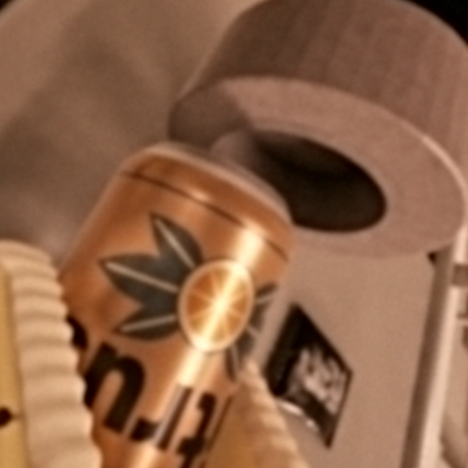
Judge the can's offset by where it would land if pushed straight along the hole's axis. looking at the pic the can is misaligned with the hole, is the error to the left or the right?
to the left
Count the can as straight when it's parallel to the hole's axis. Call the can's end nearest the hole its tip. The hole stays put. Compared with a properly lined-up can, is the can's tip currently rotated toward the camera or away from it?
The tip is rotated 9° toward the camera.
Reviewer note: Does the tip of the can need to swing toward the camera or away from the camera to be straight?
The tip needs to swing 9° away from the camera.
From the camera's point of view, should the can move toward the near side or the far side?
Toward the far side.
